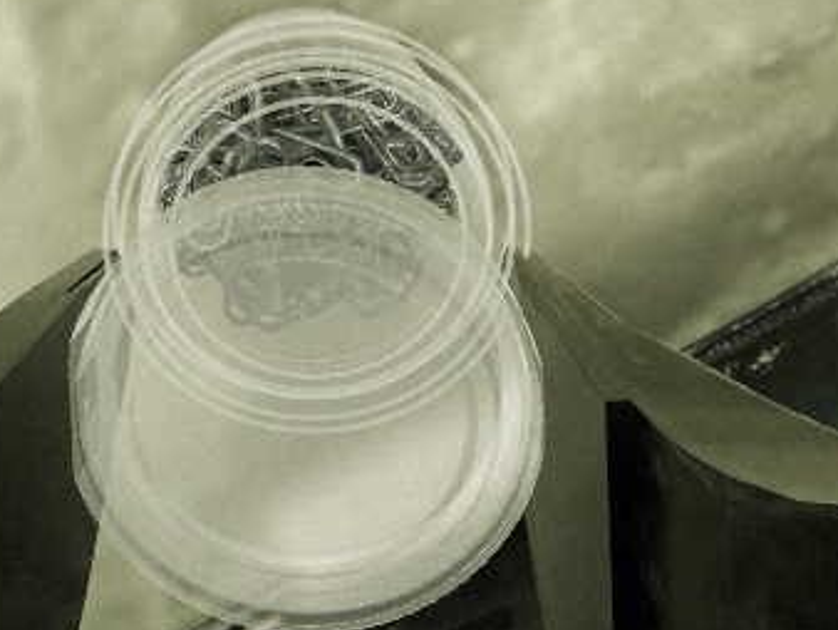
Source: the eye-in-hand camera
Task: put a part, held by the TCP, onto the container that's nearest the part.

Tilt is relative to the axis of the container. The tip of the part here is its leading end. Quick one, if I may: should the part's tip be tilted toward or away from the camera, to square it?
Toward

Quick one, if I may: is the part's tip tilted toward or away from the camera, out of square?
Away

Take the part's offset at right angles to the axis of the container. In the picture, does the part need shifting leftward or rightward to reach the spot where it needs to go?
It needs shifting rightward.

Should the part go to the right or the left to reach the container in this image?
The right

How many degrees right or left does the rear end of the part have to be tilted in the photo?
5° right.

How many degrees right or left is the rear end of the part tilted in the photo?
5° left.

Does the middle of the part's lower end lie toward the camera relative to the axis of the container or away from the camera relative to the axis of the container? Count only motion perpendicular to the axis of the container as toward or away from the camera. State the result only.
Away

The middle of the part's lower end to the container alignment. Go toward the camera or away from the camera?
Toward

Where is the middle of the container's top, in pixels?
(319, 246)

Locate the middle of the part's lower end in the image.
(306, 383)

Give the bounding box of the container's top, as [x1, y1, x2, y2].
[142, 72, 493, 401]

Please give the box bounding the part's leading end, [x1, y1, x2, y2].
[85, 164, 531, 579]

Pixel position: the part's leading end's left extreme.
(89, 403)

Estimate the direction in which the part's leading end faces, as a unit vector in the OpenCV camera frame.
[0.04, -0.24, 0.97]

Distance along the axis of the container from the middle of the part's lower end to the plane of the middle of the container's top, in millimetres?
11.1 mm

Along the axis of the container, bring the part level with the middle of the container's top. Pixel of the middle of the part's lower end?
(303, 345)

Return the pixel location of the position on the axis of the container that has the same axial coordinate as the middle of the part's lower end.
(324, 277)
